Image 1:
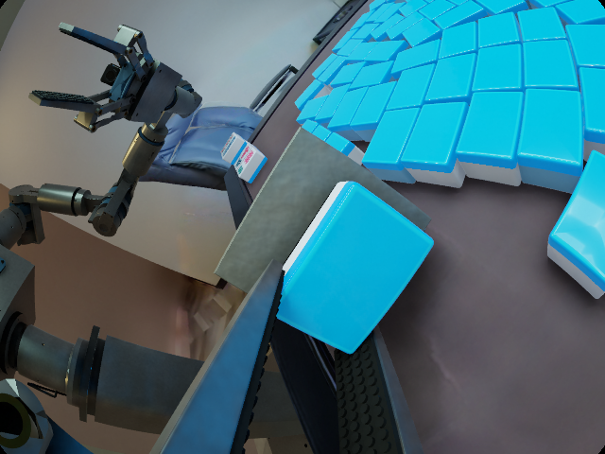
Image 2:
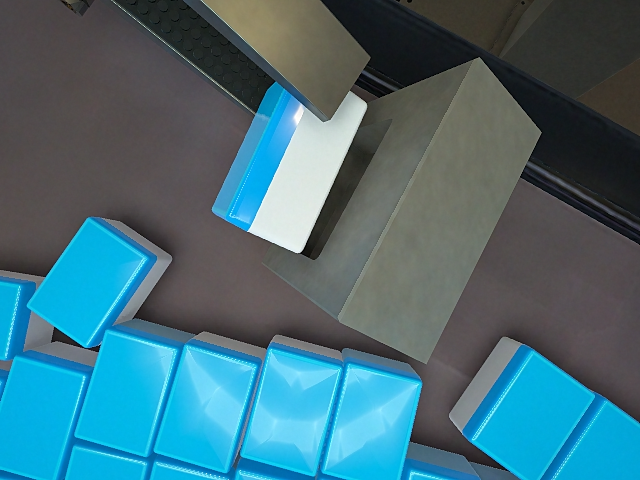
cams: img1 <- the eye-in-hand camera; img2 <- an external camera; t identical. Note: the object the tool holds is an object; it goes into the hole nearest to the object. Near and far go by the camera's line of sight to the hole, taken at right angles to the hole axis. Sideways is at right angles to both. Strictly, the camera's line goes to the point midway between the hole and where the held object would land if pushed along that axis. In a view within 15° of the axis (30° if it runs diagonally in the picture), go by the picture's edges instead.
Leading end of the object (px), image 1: (341, 257)
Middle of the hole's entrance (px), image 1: (340, 255)
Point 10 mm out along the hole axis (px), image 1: (342, 264)
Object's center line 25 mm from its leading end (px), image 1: (355, 279)
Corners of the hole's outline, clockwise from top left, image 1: (337, 180), (407, 229), (340, 318), (272, 280)
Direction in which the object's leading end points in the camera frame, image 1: [-0.03, -0.16, 0.99]
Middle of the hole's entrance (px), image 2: (329, 187)
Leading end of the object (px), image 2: (313, 179)
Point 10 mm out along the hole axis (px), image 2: (308, 172)
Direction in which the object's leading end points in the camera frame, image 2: [0.82, 0.39, 0.42]
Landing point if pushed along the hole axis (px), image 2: (329, 190)
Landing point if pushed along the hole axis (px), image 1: (339, 252)
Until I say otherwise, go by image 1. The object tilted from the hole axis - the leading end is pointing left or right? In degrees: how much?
Left, 5°
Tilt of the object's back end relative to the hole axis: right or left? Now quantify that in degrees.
Right, 5°
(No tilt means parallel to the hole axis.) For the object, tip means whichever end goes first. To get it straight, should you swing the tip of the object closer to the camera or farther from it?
closer
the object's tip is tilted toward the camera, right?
no
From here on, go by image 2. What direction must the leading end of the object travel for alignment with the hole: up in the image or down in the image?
Up
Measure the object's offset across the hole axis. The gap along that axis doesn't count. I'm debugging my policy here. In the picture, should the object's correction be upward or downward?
Upward
